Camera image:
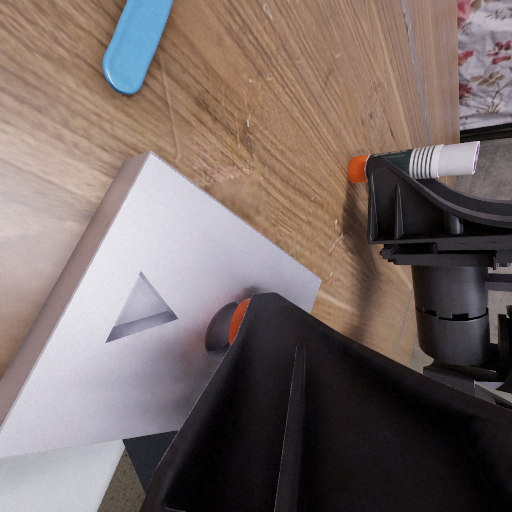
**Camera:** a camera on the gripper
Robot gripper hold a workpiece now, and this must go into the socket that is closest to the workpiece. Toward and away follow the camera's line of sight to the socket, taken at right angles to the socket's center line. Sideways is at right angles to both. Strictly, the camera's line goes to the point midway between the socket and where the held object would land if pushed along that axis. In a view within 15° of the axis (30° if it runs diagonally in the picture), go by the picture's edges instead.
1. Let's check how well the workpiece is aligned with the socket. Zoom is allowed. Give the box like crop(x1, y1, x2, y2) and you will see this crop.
crop(130, 250, 290, 410)
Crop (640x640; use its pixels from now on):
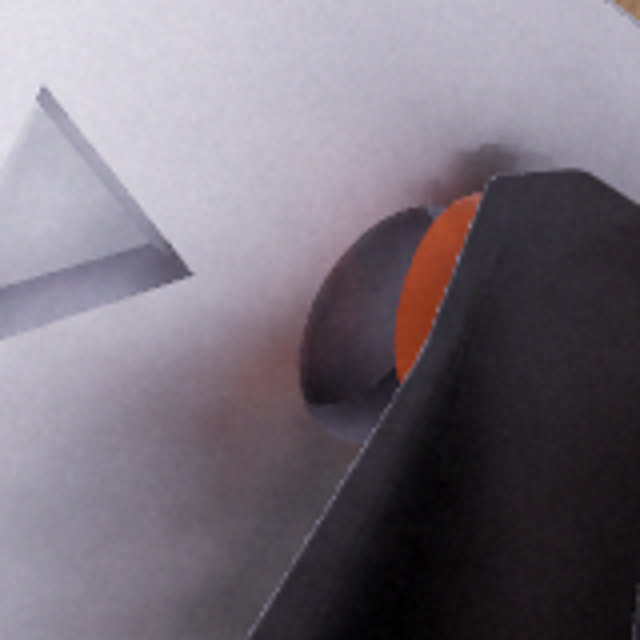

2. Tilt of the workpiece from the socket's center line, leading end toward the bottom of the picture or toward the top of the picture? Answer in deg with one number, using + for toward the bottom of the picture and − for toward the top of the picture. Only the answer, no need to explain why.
11

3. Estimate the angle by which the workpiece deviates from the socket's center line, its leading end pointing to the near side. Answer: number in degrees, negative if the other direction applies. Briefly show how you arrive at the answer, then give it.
If it were straight, the workpiece would be seen about 49° from end-on
It's seen about 59° from end-on
Its tail end leans 59 - 49 = 10° to the far side, so its leading end points to the near side
=> 10

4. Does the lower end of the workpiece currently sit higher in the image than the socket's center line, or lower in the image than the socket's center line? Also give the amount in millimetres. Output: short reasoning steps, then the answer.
Leading end at x=462, y=303, socket at x=403, y=323
Gap along the axis ≈ 7.8 mm
Pushed straight in, it lands at x=422, y=281
Its miss has a component of 46.0 px toward the top of the picture
Scale that way ≈ 8.1 px/mm
Offset = 46.0 / 8.1 = 5.7 mm
=> Higher, 5.7 mm

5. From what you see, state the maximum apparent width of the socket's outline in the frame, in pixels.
255 px

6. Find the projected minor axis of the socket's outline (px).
166 px

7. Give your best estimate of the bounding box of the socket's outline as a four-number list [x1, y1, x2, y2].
[299, 205, 490, 442]

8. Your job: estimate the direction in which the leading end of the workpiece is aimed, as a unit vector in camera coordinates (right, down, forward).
[-0.85, -0.07, 0.52]
